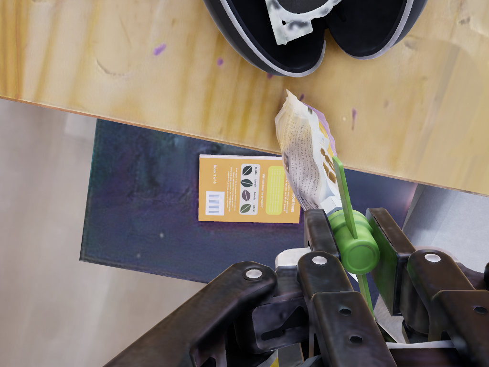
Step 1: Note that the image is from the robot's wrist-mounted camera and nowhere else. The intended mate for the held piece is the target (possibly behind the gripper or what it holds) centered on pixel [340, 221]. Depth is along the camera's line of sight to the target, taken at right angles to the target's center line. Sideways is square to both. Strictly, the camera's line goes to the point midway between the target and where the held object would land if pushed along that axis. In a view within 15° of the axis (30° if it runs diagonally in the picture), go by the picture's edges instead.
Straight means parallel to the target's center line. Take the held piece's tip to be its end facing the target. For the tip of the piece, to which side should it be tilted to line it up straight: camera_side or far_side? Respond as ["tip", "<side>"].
["tip", "far_side"]

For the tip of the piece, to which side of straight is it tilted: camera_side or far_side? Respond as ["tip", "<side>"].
["tip", "camera_side"]
